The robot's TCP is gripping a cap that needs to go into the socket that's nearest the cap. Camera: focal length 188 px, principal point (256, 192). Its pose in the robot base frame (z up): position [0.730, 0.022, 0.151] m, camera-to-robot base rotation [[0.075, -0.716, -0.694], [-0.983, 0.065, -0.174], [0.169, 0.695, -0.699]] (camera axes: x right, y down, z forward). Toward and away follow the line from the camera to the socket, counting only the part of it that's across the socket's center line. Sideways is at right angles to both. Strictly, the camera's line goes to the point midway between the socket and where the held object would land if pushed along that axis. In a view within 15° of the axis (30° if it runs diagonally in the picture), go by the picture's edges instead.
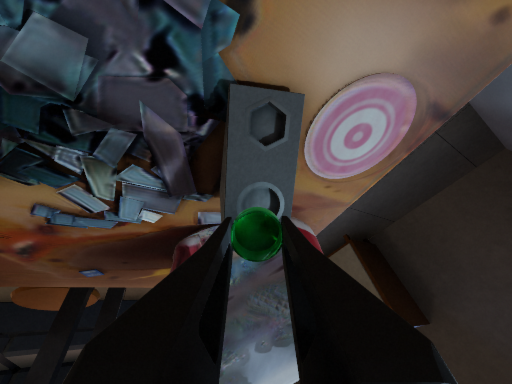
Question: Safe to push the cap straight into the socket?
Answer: Not yet. Swing the cap's tail end 8° right and 8° farther from the camera, pivoting on its leading end. Move the cap 11 mm right. Then guide it straight in.

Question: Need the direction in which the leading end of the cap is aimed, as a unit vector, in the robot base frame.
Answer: [-0.57, -0.18, -0.80]

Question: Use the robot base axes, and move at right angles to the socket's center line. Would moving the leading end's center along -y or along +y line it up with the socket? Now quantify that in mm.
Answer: -y, 10 mm

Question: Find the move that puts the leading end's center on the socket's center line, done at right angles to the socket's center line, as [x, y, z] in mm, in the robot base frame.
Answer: [4.0, -9.7, -2.5]
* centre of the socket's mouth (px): (260, 206)
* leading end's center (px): (256, 229)
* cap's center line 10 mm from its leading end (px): (256, 236)
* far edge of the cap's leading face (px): (268, 249)
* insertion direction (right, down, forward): [-0.18, -0.21, 0.96]
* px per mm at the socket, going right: 1.3
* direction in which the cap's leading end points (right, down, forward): [0.00, -0.16, 0.99]
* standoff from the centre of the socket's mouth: 33 mm
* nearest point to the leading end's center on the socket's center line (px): (272, 221)
